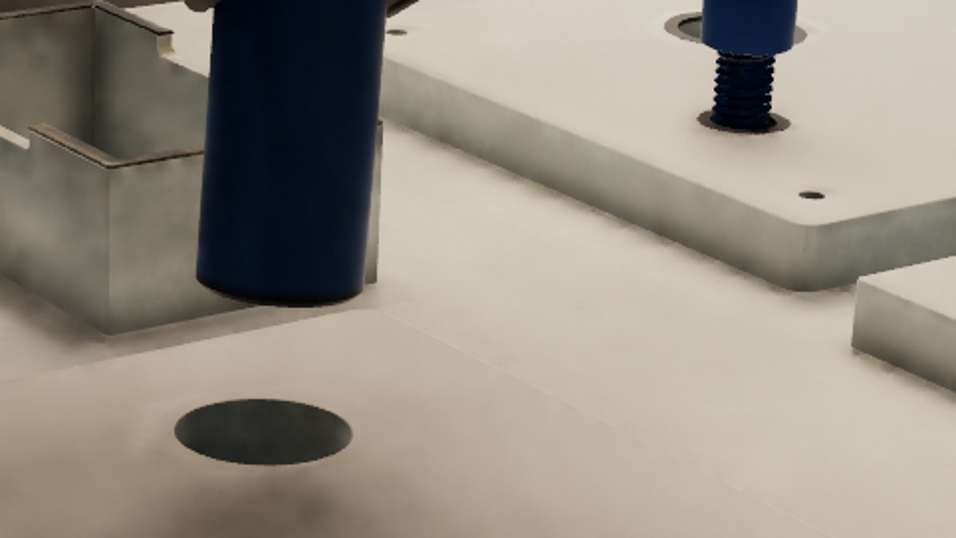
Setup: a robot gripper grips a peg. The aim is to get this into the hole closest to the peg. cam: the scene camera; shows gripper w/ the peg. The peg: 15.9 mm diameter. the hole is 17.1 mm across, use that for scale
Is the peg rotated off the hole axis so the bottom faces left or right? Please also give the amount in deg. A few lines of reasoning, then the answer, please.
Bottom at (279, 286)
20 mm back along its center line: (295, 77)
If it were straight, that would be at (285, 80)
The difference has a component of 10.0 px right
At about 10.87 px/mm, that's 10.0 / 10.87 = 0.9 mm
Its back end leans asin(0.9 / 20) = 3° that way, so its bottom points left
Answer: Left, 3°

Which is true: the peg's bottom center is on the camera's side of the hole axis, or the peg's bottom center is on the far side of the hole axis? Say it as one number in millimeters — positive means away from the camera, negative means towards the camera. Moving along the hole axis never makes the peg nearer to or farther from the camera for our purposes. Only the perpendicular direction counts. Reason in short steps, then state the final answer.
Bottom at (279, 286), hole at (263, 430)
Gap along the axis ≈ 16.6 mm
Pushed straight in, it lands at (274, 450)
Its miss has a component of 19.7 px towards the camera
Scale that way ≈ 3.86 px/mm
Offset = 19.7 / 3.86 = 5.1 mm
Answer: -5.1

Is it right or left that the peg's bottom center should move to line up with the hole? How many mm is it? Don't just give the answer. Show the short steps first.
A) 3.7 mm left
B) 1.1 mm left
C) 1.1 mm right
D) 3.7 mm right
Bottom at (279, 286), hole at (263, 430)
Gap along the axis ≈ 16.6 mm
Pushed straight in, it lands at (274, 450)
Its miss has a component of 11.8 px right
Scale that way ≈ 10.36 px/mm
Offset = 11.8 / 10.36 = 1.1 mm
Answer: B

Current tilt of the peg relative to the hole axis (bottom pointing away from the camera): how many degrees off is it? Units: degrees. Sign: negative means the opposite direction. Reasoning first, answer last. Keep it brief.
If it were straight, the peg would be seen about 71° from end-on
It's seen about 76° from end-on
Its back end leans 76 - 71 = 5° away from the camera, so its bottom points towards the camera
Answer: -5

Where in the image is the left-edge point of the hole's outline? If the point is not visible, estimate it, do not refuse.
(174, 428)

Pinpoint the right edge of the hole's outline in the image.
(352, 432)

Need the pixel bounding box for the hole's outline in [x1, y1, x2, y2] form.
[174, 398, 351, 464]

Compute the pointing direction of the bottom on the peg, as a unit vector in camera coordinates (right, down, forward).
[-0.09, 0.95, 0.29]

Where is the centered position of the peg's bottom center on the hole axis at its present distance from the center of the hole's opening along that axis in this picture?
(267, 268)
